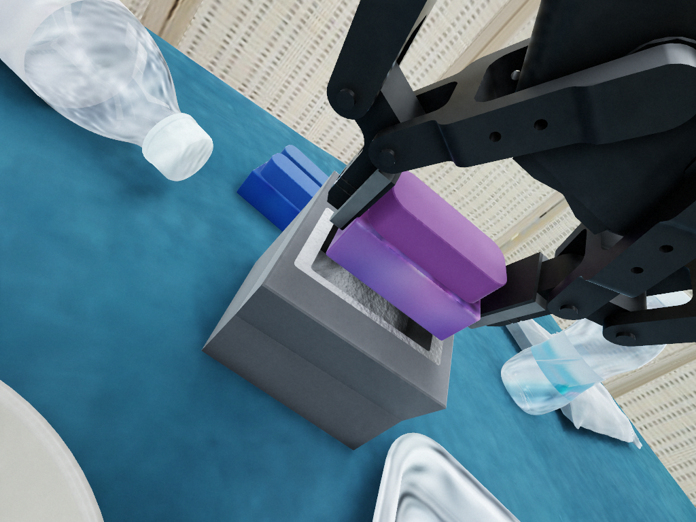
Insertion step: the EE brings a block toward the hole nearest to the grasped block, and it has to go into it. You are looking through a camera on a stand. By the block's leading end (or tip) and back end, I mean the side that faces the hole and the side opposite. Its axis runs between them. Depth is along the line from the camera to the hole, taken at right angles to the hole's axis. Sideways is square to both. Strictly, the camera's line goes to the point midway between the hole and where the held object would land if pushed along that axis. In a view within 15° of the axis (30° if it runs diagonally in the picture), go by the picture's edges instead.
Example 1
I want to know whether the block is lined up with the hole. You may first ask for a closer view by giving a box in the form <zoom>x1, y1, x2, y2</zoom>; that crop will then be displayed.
<zoom>270, 180, 500, 410</zoom>
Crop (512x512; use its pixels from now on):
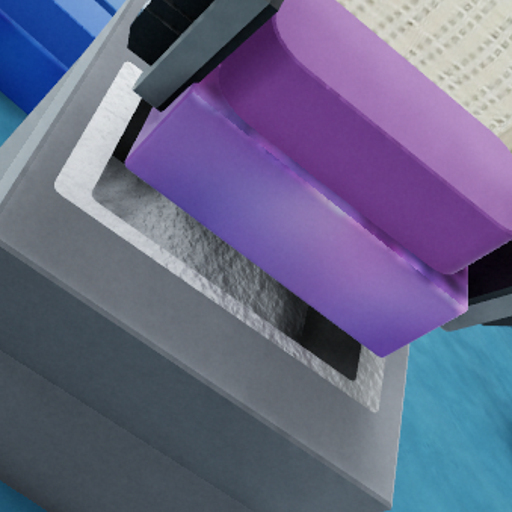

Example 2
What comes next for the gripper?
Tilt the block's back end 4° towards the camera, pivoting on its leading end. Then guide it straight in.

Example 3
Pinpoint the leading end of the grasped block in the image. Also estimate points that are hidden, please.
x=271, y=214

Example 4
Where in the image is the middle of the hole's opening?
x=248, y=233

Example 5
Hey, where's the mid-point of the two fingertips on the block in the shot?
x=313, y=174

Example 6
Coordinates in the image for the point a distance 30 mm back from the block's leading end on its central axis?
x=385, y=125

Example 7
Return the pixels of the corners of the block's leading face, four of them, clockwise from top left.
x=168, y=74, x=391, y=252, x=380, y=364, x=120, y=166

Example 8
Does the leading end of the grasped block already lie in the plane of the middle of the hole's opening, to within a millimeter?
no

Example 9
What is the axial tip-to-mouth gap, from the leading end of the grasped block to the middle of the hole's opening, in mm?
7 mm

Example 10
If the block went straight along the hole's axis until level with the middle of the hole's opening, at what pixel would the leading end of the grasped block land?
x=248, y=231
